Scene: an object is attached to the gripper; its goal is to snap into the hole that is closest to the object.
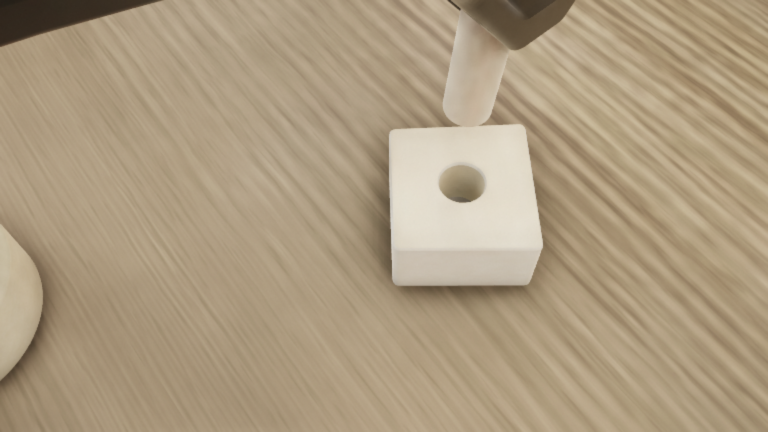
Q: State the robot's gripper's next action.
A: Tilt the object's top 4 degrees left and 2 degrees away from the camera, pivoting on its leading end. Shift the object 1.1 mm right and 3.6 mm toward the camera. Then push it straight in.
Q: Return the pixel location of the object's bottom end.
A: [466, 107]
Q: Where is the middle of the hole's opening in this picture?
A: [462, 181]
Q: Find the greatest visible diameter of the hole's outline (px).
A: 48 px
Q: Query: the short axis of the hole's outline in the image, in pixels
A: 39 px
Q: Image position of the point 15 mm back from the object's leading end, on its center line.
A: [480, 52]
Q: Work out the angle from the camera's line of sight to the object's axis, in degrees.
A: 38 degrees
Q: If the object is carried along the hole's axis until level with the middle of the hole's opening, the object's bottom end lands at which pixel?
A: [458, 166]
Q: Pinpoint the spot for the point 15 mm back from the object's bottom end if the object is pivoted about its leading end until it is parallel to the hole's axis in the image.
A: [475, 49]
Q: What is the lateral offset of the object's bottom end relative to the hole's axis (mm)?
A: 3.7 mm
